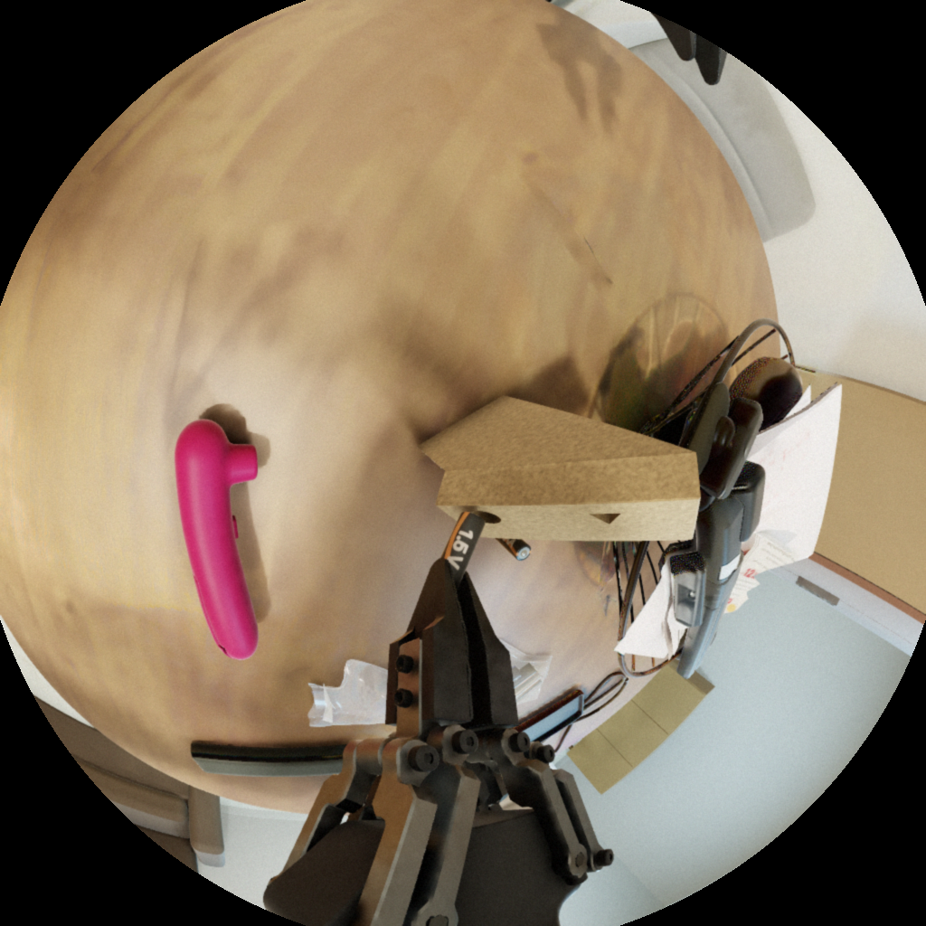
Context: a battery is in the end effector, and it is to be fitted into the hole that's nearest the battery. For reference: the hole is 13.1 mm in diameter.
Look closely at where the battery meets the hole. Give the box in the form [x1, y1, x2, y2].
[420, 470, 530, 580]
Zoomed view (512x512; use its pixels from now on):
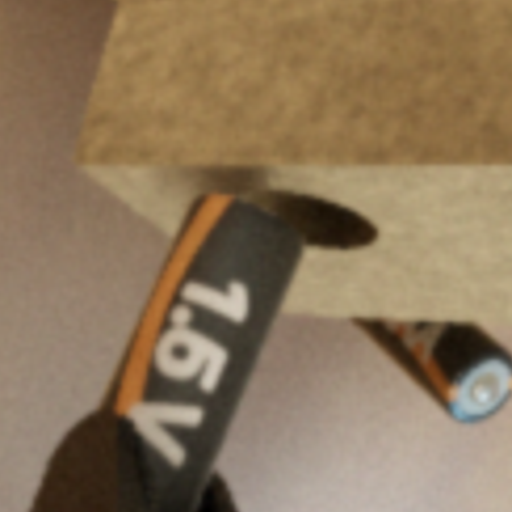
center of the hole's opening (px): (305, 220)
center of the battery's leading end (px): (251, 217)
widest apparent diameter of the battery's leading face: 124 px
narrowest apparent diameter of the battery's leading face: 38 px
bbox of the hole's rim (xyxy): [232, 190, 378, 249]
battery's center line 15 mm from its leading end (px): (180, 380)
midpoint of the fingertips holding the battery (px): (136, 424)
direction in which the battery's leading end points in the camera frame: [0.39, -0.81, 0.43]
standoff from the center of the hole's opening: 2.9 mm
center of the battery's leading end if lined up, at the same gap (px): (297, 252)
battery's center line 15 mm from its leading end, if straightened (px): (208, 389)
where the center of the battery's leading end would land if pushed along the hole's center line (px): (259, 185)
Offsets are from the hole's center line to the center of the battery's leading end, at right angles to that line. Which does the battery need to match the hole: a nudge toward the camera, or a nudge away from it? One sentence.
It needs a nudge away from the camera.
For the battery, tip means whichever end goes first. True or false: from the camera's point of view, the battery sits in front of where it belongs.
True
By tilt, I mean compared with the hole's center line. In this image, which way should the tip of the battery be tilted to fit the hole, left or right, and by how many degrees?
Left, 9 degrees
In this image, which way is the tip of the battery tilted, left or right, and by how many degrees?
Right, 9 degrees
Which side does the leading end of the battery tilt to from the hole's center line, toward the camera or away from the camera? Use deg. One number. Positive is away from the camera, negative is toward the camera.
0
